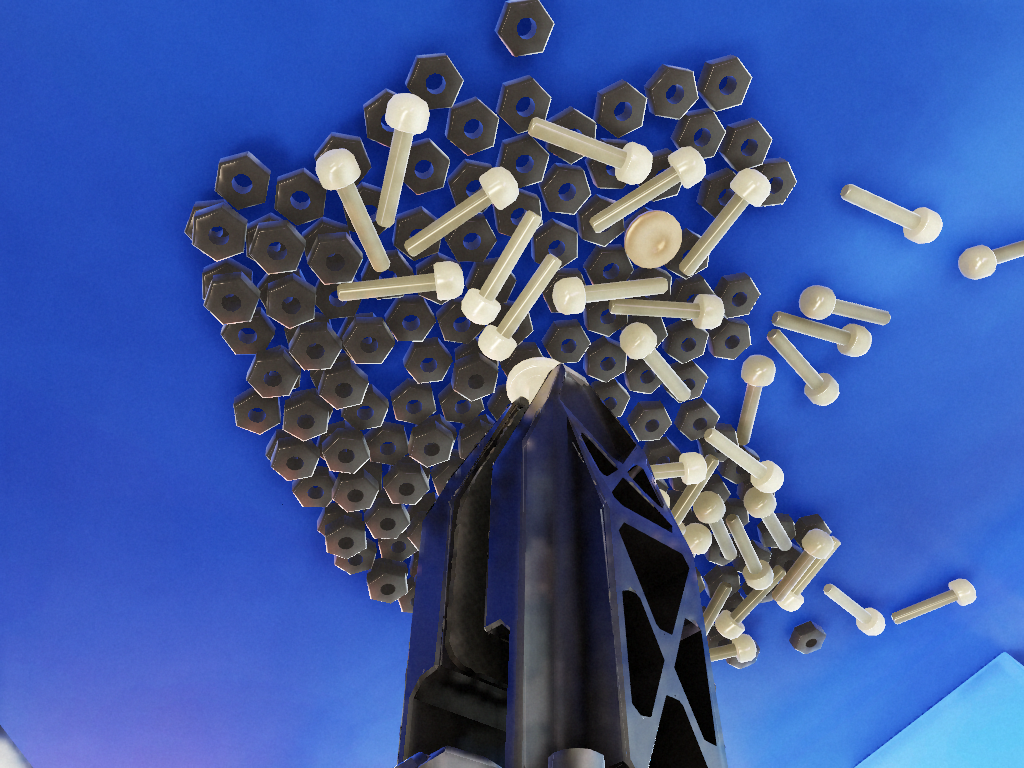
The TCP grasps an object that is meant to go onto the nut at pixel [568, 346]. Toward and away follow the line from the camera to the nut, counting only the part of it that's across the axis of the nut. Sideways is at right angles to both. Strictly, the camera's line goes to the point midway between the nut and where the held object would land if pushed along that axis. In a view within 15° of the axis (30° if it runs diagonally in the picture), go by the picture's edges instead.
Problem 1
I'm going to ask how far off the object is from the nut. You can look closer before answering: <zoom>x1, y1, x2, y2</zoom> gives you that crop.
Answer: <zoom>410, 220, 630, 440</zoom>
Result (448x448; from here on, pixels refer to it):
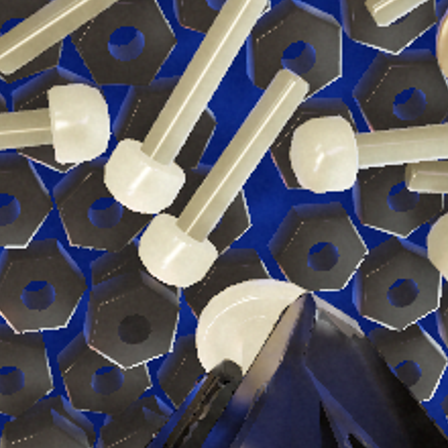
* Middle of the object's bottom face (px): (265, 333)
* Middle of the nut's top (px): (323, 256)
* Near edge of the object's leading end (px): (237, 283)
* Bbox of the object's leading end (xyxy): [198, 279, 333, 384]
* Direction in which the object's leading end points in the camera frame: [0.04, -0.64, 0.77]

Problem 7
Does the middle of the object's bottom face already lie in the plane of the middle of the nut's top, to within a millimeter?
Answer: No
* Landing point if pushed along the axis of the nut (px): (247, 293)

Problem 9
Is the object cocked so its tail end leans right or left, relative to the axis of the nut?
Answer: Left

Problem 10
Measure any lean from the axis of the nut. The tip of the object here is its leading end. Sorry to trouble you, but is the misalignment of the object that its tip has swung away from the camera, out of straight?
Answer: No

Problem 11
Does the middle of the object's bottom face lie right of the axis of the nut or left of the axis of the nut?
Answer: Left

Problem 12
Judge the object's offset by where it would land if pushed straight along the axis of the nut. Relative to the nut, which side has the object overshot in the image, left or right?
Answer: Left
